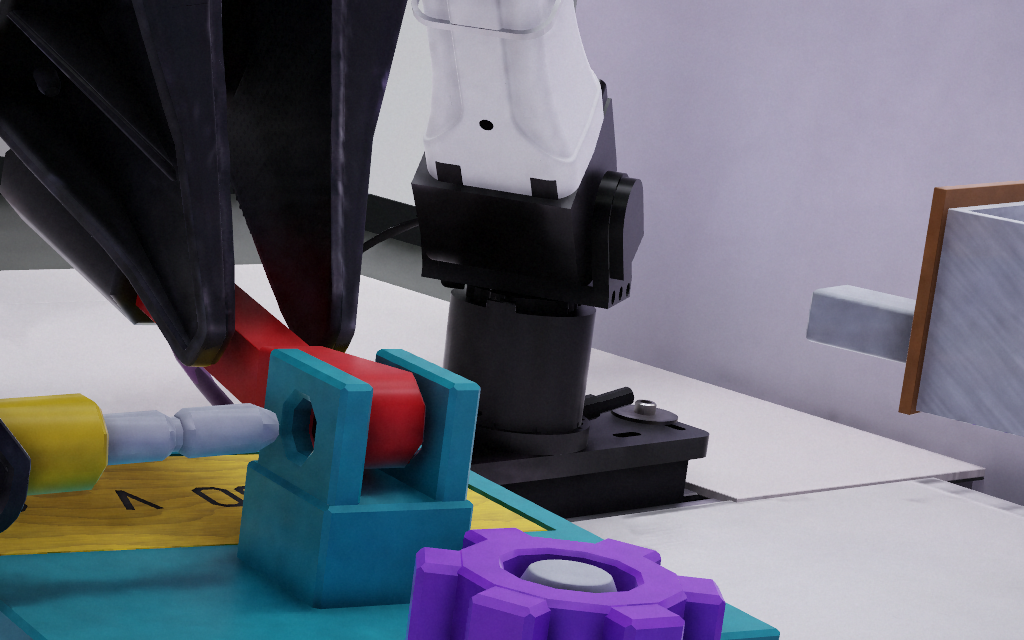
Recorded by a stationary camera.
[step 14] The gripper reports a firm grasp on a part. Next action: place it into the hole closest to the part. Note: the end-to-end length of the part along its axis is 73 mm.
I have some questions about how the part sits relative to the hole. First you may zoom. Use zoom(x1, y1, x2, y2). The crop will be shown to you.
zoom(120, 260, 410, 550)
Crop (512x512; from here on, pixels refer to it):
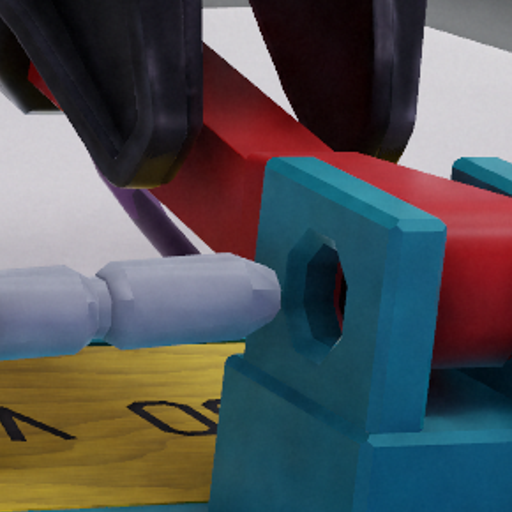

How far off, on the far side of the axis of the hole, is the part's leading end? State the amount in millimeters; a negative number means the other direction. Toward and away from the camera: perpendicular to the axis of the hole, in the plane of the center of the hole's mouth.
2.9

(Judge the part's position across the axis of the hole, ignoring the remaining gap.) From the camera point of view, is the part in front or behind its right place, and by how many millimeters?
Behind, 2.9 mm

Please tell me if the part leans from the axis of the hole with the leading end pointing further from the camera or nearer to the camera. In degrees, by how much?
Nearer, 1°

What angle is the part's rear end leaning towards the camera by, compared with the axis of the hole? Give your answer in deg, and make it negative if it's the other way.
-1

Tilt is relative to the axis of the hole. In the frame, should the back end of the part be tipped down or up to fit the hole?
up
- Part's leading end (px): x=271, y=293
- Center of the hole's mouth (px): x=316, y=296
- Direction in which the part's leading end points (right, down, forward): [0.85, -0.05, 0.53]

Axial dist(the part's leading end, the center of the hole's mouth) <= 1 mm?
No
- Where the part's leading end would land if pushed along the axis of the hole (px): x=302, y=292
